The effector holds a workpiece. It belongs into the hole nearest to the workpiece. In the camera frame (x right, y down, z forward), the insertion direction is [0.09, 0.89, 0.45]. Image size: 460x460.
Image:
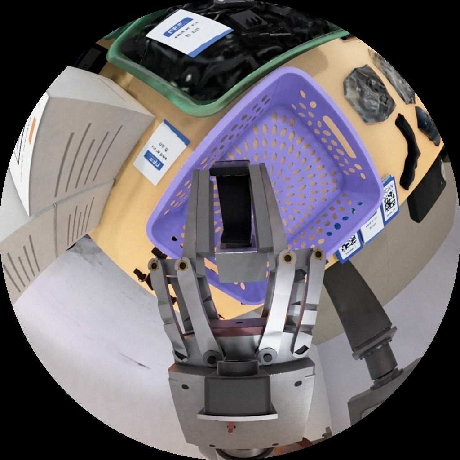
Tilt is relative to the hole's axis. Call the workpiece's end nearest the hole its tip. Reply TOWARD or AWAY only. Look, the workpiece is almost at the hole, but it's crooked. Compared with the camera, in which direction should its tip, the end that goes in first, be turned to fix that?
TOWARD
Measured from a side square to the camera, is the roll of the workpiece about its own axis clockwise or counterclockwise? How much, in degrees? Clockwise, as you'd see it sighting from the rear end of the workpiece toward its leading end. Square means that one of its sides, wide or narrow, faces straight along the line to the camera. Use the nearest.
clockwise, 10 degrees
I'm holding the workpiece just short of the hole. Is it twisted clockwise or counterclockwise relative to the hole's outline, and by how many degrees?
Clockwise, 7 degrees.
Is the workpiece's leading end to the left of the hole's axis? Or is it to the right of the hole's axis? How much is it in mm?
left, 1 mm
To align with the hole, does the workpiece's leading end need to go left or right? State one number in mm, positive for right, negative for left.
1
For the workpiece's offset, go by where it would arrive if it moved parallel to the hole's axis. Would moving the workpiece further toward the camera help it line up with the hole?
No
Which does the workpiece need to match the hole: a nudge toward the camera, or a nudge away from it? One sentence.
It needs a nudge away from the camera.
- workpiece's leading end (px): (236, 237)
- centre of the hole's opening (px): (237, 241)
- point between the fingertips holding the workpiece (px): (230, 174)
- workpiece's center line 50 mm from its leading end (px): (232, 192)
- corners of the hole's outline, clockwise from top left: (224, 237), (251, 235), (252, 246), (222, 248)
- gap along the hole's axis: 8 mm
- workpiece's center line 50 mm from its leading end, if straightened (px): (232, 188)
